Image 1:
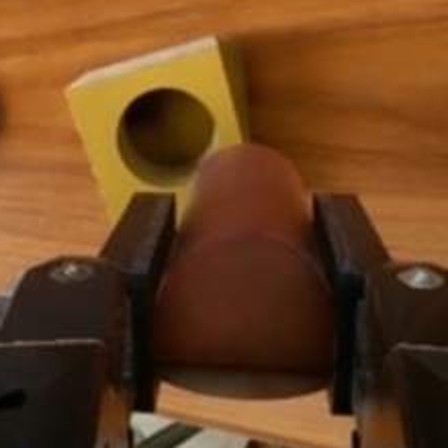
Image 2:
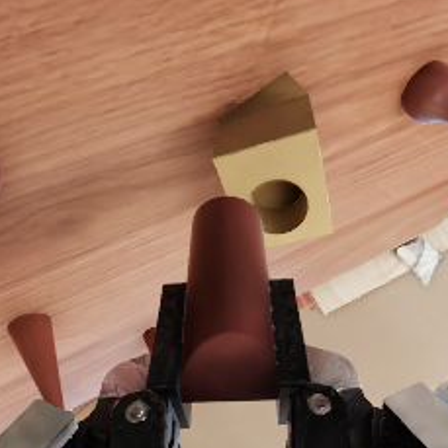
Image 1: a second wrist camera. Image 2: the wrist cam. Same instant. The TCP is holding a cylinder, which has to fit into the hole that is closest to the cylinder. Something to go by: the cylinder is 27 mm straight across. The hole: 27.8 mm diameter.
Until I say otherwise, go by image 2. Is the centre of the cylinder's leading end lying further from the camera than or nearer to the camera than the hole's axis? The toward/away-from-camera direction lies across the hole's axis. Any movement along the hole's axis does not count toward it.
nearer

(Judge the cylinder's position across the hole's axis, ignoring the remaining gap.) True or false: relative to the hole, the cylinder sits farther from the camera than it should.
False

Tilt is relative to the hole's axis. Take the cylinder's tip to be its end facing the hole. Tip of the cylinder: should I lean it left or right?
Right.

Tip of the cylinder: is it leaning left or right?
Left.
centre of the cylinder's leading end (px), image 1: [246, 198]
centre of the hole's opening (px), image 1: [167, 139]
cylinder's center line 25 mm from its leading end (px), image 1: [245, 233]
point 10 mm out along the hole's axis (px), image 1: [165, 147]
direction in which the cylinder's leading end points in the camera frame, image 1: [0.05, -0.35, 0.94]
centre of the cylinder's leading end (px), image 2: [227, 227]
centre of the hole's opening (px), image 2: [277, 208]
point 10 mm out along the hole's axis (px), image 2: [277, 221]
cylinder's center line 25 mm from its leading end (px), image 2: [228, 269]
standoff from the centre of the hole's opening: 27.5 mm
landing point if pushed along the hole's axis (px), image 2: [232, 191]
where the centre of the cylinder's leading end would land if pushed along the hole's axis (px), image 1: [238, 169]
